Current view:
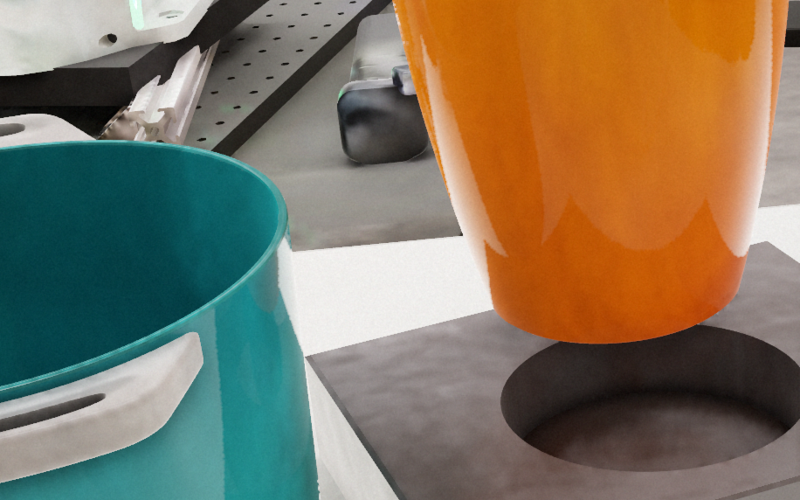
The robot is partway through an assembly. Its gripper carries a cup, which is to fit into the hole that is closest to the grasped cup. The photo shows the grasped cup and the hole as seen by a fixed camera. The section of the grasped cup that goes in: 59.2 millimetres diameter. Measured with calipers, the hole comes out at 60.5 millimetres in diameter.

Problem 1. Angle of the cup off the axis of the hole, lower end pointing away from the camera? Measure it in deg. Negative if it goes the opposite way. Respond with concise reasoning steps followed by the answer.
If it were straight, the cup would be seen about 64° from end-on
It's seen about 64° from end-on
Its rear end leans 64 - 64 = 0°
=> 0
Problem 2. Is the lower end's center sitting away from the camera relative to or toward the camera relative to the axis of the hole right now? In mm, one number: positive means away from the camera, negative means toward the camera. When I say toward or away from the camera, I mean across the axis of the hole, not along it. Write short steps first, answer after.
Lower end at (613, 288), hole at (652, 391)
Gap along the axis ≈ 13.6 mm
Pushed straight in, it lands at (617, 346)
Its miss has a component of 46.3 px away from the camera
Scale that way ≈ 2.32 px/mm
Offset = 46.3 / 2.32 = 20.0 mm
=> 20.0
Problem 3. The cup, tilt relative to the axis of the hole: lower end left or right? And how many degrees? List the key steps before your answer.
Lower end at (613, 288)
50 mm back along its center line: (595, 58)
If it were straight, that would be at (598, 57)
The difference has a component of 3.1 px left
At about 5.19 px/mm, that's 3.1 / 5.19 = 0.6 mm
Its rear end leans asin(0.6 / 50) = 1° that way, so its lower end points right
=> 1° right
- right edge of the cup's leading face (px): (740, 279)
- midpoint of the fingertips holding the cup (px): (480, 2)
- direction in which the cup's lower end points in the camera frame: [0.13, 0.90, 0.42]
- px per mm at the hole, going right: 5.1
